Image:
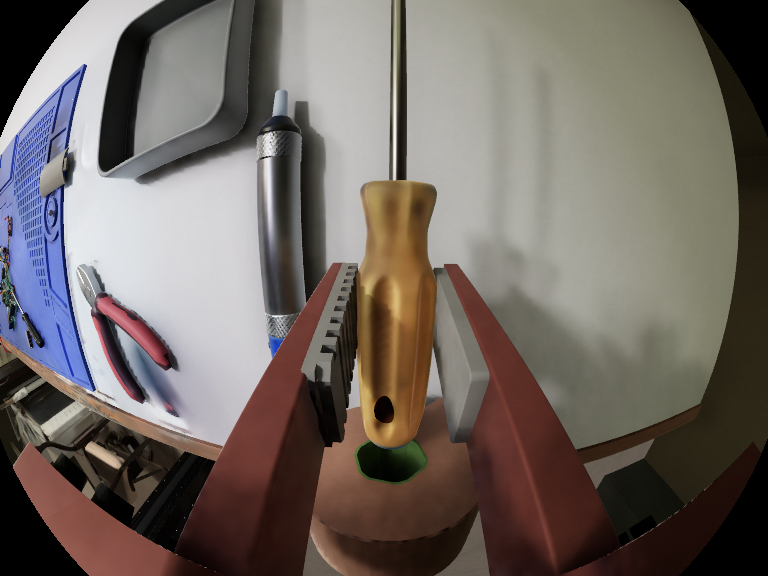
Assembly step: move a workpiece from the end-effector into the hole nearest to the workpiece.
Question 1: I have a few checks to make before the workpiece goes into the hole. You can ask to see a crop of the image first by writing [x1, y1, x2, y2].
[210, 250, 530, 570]
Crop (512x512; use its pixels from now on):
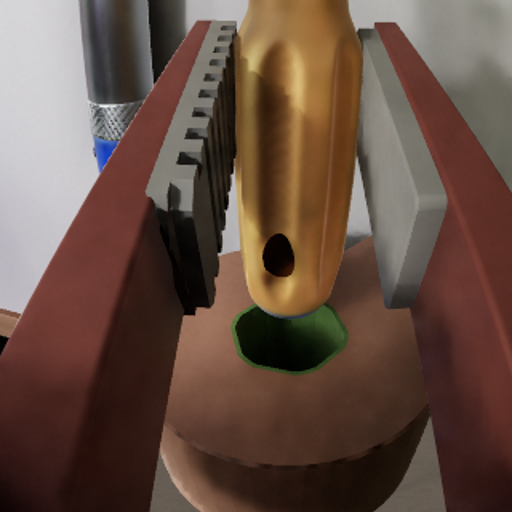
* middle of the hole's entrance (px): (289, 331)
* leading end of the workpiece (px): (289, 300)
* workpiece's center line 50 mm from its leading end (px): (297, 67)
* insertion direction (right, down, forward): [0.00, 0.98, 0.21]
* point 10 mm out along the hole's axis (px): (289, 296)
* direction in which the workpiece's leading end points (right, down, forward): [-0.01, 0.97, 0.26]
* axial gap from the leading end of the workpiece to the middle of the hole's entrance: 3.6 mm
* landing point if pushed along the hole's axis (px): (289, 312)
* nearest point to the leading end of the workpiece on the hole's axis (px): (289, 319)
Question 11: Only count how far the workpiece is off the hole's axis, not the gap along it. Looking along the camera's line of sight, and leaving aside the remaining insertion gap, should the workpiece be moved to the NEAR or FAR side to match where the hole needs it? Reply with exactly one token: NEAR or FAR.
NEAR
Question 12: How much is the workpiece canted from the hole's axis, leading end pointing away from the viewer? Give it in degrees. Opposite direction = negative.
+3
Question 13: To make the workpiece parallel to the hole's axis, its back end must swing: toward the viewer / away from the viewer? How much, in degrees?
away, 3°
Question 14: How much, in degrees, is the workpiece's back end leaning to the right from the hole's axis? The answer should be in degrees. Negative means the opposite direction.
+1
